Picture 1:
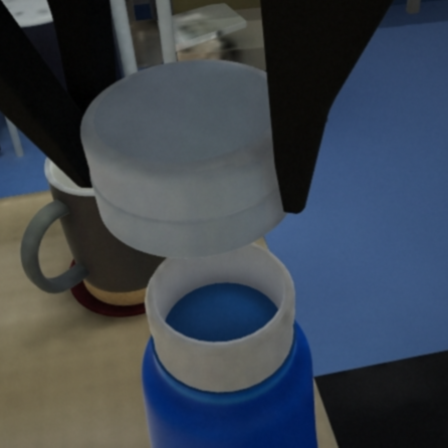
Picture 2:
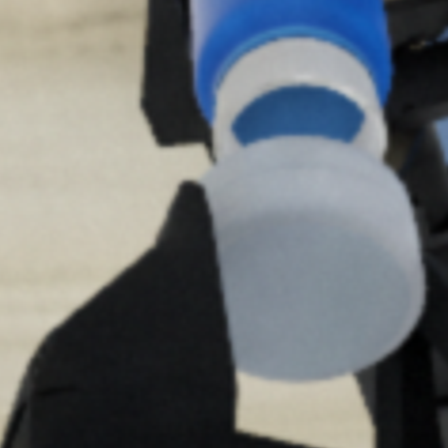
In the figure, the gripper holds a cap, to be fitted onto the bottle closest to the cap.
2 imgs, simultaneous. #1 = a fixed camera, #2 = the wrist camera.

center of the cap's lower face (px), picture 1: [197, 188]
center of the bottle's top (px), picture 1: [219, 287]
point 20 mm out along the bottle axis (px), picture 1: [212, 224]
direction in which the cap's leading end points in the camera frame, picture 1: [0.09, 0.80, 0.60]
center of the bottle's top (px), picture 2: [300, 148]
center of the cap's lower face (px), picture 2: [297, 228]
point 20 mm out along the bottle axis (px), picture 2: [307, 208]
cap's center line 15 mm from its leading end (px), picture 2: [301, 284]
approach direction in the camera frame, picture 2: [-0.13, -0.49, 0.86]
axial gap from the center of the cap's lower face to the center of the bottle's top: 2.86 cm
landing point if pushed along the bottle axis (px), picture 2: [289, 139]
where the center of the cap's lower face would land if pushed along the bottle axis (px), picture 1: [208, 282]

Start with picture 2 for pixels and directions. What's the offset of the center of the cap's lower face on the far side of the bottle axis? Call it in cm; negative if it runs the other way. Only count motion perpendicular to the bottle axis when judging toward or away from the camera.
-0.23

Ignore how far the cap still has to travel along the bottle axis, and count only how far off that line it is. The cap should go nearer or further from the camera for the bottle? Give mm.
Further, 2.3 mm.

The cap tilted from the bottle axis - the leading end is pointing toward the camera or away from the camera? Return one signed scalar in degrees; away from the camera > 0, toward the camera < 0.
-0.6

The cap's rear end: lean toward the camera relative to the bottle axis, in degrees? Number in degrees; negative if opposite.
-0.6

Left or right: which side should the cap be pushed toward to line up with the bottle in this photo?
right

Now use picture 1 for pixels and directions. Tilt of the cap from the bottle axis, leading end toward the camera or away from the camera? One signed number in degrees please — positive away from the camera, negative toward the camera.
0.7

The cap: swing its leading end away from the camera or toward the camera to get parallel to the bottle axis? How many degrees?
toward, 0.7 degrees
